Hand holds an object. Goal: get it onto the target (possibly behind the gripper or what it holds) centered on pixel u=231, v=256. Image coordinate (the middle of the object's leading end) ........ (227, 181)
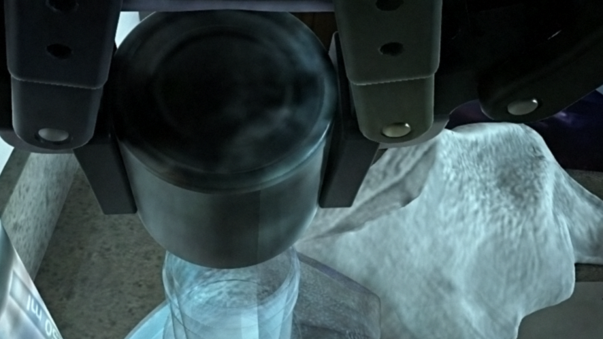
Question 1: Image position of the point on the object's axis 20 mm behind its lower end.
(226, 140)

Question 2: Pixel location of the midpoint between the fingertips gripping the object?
(226, 169)

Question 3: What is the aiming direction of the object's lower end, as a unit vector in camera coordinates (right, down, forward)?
[-0.05, 0.39, 0.92]

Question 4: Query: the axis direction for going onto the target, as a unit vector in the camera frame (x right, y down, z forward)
[-0.03, 0.66, 0.75]

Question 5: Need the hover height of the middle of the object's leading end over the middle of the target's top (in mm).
30.0 mm

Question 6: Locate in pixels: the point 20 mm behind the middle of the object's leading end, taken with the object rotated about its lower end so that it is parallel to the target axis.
(225, 116)

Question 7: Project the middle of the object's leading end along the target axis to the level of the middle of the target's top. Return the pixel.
(229, 258)

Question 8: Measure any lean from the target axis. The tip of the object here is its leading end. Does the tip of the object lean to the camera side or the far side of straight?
It leans to the far side, by 18°.

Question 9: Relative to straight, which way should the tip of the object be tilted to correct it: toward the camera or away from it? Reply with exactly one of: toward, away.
toward

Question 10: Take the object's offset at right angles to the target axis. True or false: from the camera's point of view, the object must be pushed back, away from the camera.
True

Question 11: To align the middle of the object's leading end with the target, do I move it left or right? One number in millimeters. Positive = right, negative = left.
0.5
